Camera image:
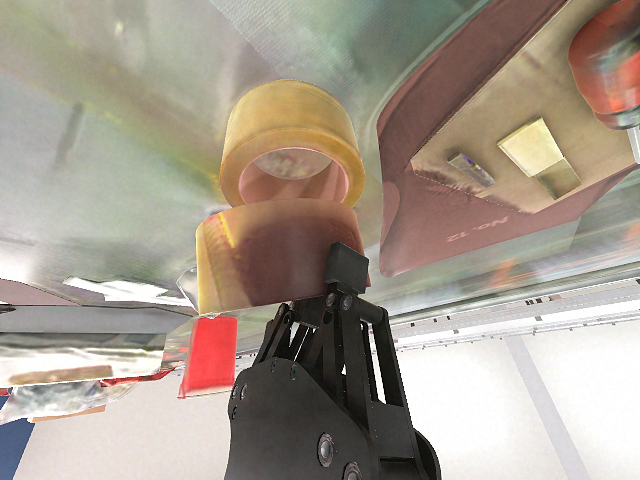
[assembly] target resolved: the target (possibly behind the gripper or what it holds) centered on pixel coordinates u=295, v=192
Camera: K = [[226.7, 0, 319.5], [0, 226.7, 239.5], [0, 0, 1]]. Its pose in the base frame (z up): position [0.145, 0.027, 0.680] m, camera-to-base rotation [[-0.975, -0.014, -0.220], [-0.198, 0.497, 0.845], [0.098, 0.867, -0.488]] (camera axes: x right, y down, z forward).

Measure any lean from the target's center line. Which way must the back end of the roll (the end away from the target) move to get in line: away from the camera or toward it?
Toward it
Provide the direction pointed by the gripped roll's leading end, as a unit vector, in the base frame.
[0.12, -0.25, -0.96]
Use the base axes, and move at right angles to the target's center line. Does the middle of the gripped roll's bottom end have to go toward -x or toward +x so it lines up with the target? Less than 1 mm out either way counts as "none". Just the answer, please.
-x
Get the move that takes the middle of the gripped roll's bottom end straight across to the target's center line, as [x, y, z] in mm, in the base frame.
[-11.3, 3.4, 0.0]
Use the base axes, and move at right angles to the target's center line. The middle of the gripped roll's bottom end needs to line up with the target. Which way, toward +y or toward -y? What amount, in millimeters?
+y, 3.4 mm
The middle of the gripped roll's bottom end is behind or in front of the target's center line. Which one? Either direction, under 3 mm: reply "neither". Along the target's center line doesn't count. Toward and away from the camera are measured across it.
In front
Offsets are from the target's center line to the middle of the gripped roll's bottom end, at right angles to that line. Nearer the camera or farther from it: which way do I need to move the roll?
Farther from it.
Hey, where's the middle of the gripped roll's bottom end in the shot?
(281, 231)
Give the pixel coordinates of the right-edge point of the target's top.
(363, 192)
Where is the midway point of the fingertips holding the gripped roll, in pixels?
(335, 258)
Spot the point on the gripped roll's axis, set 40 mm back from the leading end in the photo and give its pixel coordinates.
(289, 292)
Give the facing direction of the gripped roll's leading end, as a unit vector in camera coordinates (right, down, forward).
[-0.16, -0.96, 0.23]
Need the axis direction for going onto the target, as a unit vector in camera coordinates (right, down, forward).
[-0.10, -0.87, 0.49]
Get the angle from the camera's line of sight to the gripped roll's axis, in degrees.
73°
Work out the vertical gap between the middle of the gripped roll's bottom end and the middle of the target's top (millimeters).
37.0 mm
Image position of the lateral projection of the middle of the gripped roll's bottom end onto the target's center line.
(297, 234)
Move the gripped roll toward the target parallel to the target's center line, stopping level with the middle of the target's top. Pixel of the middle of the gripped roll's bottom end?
(280, 188)
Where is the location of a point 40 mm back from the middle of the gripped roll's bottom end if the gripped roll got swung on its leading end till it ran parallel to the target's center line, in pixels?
(282, 290)
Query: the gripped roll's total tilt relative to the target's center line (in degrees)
16°
